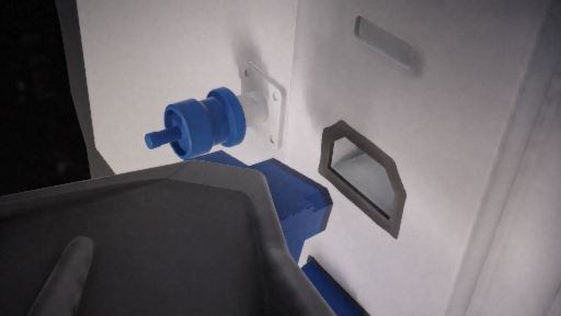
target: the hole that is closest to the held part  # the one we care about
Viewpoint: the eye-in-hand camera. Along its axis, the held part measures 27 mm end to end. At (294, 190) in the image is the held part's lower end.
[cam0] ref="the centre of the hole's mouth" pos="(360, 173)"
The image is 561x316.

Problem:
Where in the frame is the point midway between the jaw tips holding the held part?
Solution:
(214, 208)

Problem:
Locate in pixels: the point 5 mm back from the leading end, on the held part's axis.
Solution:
(277, 197)

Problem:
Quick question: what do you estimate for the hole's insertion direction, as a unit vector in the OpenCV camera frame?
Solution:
[0.82, -0.30, 0.49]

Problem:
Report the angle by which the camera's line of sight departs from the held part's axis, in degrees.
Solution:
41°

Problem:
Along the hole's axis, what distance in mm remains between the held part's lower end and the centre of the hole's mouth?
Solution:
13.4 mm

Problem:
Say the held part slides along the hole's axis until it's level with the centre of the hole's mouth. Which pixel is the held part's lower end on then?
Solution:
(350, 168)

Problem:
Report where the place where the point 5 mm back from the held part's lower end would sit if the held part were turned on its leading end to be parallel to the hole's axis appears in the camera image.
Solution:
(272, 199)

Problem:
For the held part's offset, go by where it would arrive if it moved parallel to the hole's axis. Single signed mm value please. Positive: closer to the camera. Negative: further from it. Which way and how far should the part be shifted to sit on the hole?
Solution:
2.4

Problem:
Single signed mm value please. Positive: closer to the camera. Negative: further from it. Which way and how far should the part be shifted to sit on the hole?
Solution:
2.4

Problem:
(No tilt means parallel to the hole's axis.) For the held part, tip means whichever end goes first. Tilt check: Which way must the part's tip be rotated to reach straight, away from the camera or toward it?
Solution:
The tip must be rotated 20° toward the camera.

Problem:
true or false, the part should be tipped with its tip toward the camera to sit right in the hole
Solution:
true
